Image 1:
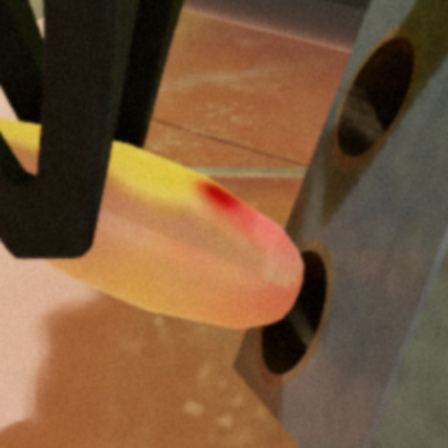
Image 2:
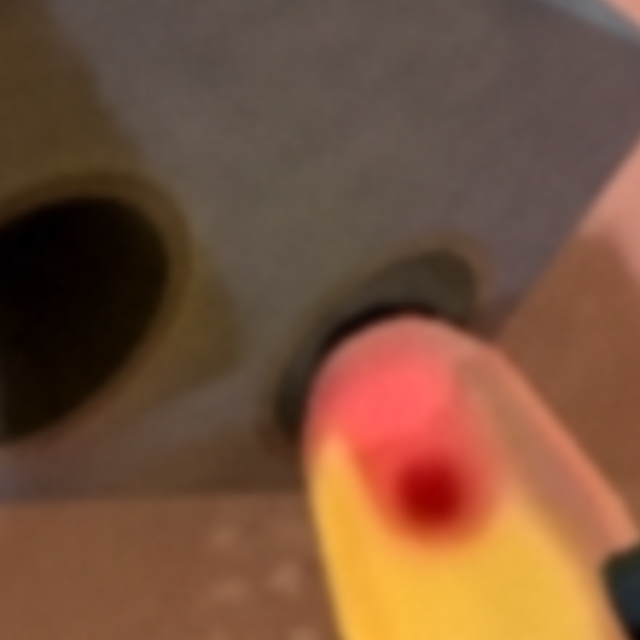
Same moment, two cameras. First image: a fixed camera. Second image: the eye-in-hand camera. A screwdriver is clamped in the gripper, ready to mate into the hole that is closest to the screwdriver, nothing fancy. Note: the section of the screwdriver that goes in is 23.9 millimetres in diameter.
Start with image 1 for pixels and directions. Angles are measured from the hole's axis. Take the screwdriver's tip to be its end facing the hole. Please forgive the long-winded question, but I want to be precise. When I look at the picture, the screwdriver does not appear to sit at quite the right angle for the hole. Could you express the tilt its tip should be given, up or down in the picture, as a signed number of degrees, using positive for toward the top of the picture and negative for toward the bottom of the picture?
+3.5°
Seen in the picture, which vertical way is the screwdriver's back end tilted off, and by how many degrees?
Up, 3.5°
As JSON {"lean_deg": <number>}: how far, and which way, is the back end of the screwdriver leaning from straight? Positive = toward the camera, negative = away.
{"lean_deg": -16.9}
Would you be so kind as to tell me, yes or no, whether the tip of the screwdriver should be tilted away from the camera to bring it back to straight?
Yes
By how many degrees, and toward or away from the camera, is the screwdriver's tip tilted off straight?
16.9 degrees, toward the camera.
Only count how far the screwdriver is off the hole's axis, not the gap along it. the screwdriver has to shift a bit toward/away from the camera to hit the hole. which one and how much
away, 2.4 mm
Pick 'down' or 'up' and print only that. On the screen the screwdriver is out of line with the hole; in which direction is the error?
up
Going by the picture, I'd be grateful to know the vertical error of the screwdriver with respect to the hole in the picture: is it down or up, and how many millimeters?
Up, 3.6 mm
